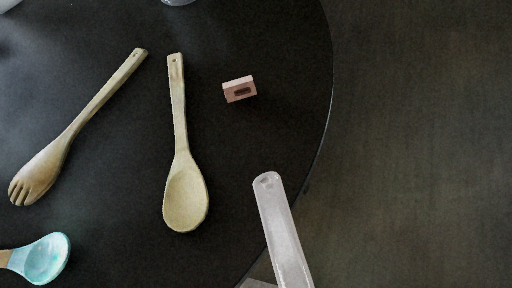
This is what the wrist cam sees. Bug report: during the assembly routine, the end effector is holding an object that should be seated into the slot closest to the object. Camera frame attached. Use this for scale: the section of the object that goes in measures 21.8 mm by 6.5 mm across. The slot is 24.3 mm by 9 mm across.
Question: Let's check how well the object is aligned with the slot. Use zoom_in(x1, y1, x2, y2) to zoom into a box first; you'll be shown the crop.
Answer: zoom_in(140, 70, 340, 270)
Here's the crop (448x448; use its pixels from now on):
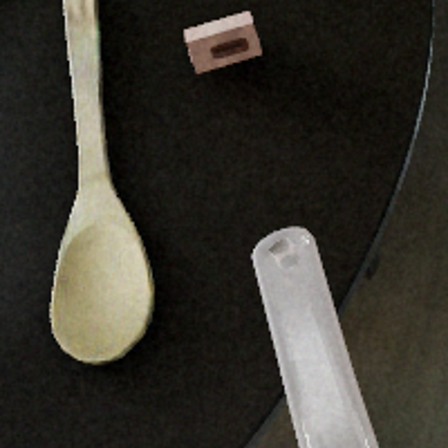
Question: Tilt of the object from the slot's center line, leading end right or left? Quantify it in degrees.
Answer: 1° left
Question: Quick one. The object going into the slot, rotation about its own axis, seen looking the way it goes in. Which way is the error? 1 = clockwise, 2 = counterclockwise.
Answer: 2
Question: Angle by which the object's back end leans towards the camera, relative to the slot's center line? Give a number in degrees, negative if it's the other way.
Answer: -1
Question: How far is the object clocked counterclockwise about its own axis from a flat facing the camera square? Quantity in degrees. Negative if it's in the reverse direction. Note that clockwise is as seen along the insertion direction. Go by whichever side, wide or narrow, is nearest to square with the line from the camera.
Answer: 8
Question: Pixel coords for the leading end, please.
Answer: (279, 235)
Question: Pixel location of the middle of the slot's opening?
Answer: (229, 48)
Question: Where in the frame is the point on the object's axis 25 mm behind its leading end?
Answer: (291, 276)
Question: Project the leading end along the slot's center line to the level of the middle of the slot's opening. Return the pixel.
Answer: (228, 48)
